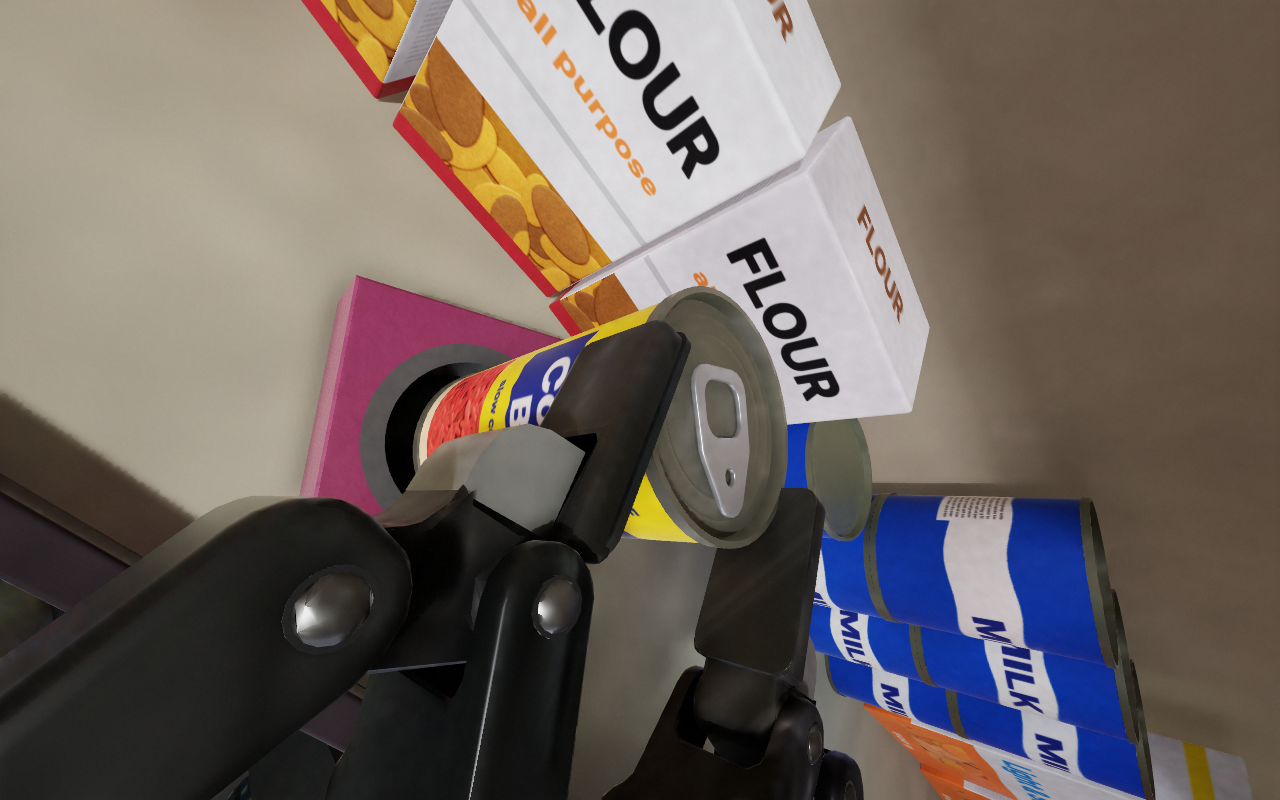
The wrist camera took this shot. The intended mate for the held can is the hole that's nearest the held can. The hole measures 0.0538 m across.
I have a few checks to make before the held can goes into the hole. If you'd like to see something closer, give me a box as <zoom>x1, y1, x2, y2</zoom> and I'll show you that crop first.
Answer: <zoom>360, 180, 850, 670</zoom>
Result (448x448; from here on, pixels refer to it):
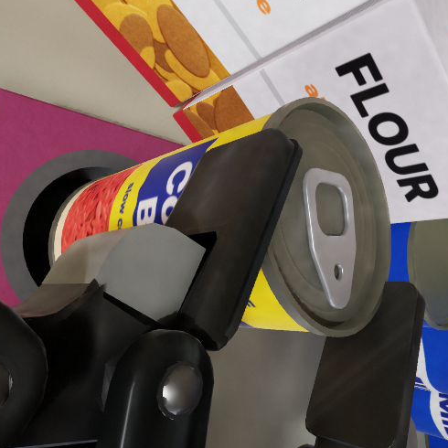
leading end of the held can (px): (122, 246)
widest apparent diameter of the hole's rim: 148 px
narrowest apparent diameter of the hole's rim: 145 px
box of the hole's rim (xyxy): [22, 166, 168, 314]
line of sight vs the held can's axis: 30 degrees
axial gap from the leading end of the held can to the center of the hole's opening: 3.6 mm
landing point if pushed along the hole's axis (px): (118, 247)
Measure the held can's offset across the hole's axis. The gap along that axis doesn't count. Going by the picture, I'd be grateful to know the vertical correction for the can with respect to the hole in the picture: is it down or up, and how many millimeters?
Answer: Up, 3.7 mm
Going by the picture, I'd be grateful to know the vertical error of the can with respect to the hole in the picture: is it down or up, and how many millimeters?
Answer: Down, 3.7 mm
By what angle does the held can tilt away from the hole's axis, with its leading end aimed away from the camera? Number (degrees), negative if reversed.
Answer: -5
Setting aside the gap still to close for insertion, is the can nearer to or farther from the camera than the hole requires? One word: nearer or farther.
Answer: farther
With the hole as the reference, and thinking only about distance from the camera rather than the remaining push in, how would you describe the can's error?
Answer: Further from the camera than the target
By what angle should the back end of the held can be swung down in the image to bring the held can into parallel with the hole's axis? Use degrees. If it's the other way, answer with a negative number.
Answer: 1
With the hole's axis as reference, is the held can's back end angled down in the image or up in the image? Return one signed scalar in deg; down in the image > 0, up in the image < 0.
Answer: -1
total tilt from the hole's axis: 5 degrees
